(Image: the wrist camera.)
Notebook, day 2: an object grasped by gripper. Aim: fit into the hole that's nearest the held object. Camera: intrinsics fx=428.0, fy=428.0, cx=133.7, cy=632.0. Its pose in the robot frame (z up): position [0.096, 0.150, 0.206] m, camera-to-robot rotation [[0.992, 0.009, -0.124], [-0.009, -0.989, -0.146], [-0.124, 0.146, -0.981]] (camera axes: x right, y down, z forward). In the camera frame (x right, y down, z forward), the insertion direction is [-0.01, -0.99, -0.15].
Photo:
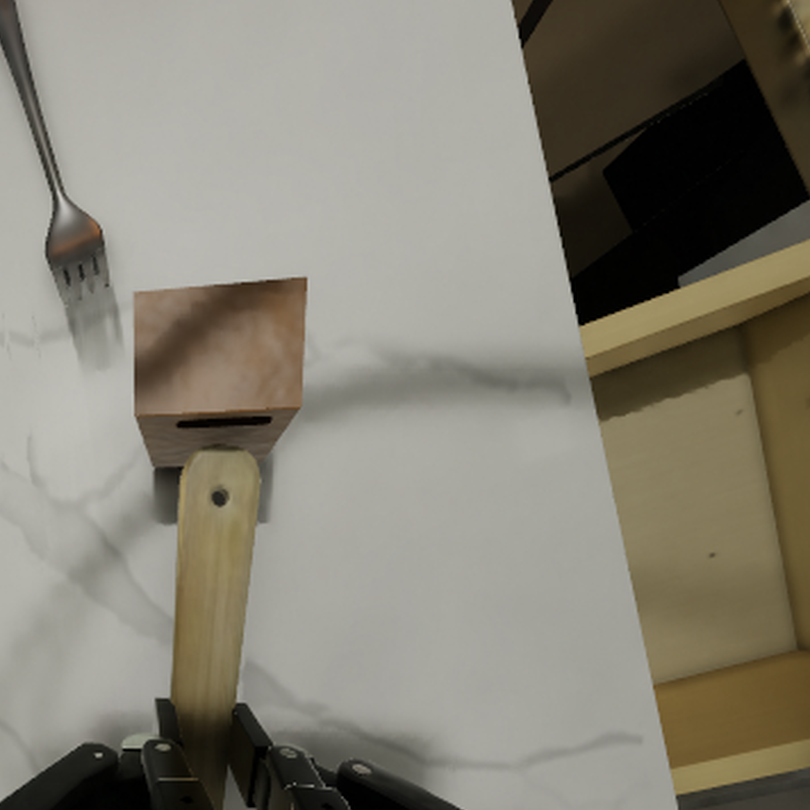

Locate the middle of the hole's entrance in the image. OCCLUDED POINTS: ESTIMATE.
[223, 422]
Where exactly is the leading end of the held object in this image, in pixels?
[223, 445]
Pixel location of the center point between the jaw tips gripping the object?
[198, 723]
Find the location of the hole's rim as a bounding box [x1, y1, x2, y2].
[176, 416, 272, 428]
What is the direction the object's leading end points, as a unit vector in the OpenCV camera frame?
[0.06, -0.99, -0.16]
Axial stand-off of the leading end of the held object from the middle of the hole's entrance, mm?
3.9 mm
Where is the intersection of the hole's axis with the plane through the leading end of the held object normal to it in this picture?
[223, 435]
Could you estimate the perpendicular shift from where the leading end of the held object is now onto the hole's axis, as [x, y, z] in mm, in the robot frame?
[-0.9, 0.0, 12.0]
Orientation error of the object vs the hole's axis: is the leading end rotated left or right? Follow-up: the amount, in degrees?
4 degrees right
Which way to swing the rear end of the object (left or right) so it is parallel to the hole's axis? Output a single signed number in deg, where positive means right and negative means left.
4
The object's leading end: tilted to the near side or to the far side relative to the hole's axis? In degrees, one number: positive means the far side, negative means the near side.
0
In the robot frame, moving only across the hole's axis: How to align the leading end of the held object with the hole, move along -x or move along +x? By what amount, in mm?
0.9 mm -x
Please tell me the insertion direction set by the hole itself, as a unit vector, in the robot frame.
[0.00, 1.00, 0.00]
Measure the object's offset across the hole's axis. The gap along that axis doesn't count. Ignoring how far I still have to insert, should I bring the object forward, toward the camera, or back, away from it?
I should bring it forward.
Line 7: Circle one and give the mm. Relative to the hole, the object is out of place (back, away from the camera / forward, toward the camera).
Back, away from the camera, 12.0 mm
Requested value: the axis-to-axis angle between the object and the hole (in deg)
4
